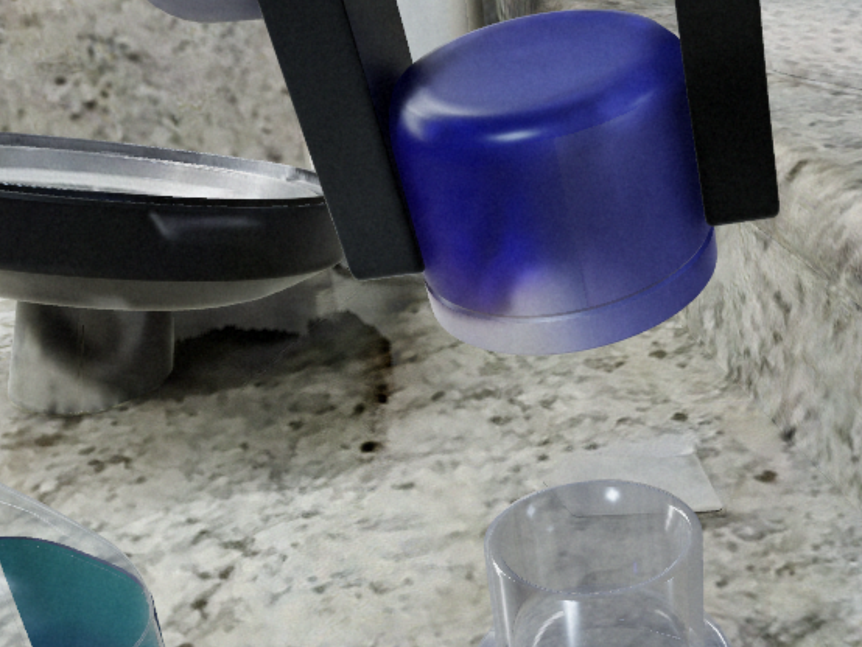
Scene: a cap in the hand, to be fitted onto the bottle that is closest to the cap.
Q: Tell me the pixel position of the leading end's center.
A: (573, 274)
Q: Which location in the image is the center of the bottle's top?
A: (592, 535)
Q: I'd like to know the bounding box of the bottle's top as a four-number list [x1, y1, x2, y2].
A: [484, 478, 703, 602]
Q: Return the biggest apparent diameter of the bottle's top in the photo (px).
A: 220
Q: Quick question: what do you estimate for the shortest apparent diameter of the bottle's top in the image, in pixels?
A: 122
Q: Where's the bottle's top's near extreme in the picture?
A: (597, 602)
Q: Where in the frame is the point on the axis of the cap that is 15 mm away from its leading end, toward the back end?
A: (546, 142)
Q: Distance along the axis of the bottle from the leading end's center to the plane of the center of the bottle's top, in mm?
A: 30 mm
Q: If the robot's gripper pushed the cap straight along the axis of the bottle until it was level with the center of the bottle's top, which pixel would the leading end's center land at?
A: (590, 508)
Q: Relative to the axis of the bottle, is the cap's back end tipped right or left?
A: Left
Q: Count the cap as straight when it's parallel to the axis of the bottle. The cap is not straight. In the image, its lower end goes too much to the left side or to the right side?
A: right
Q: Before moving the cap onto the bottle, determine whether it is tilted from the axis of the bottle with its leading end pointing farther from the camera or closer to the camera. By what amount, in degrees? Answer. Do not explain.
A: 8° farther
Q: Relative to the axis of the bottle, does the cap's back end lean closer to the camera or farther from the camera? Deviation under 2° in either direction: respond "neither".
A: Closer
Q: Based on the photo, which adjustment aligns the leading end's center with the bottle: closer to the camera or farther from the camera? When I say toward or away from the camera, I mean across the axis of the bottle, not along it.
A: Closer
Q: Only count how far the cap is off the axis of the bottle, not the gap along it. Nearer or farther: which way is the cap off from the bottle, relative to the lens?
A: Farther
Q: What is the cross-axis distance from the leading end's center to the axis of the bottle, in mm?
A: 6
